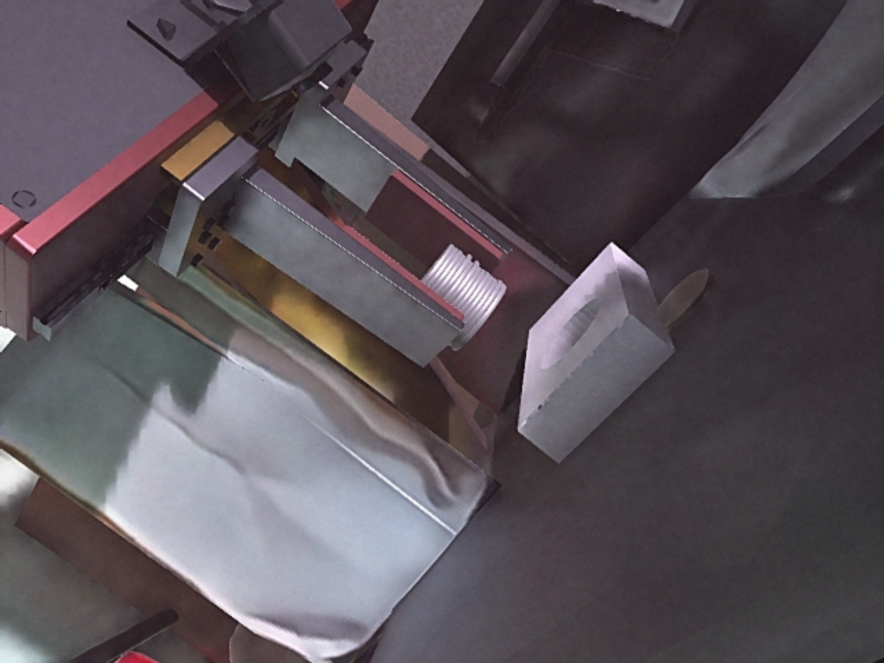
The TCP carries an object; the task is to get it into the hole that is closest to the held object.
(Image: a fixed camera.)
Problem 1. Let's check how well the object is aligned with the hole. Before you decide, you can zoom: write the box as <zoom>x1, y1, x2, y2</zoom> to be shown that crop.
<zoom>330, 230, 620, 520</zoom>
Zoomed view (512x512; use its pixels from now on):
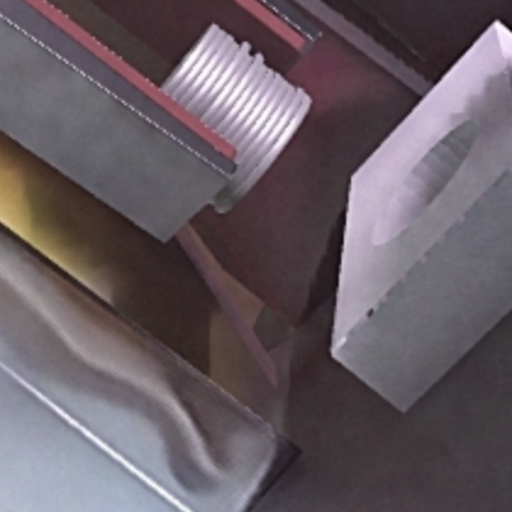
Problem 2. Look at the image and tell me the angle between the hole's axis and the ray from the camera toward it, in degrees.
77
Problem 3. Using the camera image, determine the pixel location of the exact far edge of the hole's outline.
(409, 172)
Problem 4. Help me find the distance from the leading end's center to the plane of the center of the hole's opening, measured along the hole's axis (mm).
24.7
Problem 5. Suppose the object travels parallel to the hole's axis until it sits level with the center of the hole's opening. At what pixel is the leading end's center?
(375, 245)
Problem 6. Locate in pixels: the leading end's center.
(266, 155)
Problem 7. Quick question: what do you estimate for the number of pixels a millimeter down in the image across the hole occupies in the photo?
5.8
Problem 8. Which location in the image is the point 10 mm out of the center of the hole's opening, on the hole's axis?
(381, 145)
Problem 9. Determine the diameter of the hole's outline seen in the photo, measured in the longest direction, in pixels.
161
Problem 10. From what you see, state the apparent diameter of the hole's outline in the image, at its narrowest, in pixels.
36
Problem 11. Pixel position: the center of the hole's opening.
(424, 181)
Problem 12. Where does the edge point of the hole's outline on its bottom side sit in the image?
(373, 243)
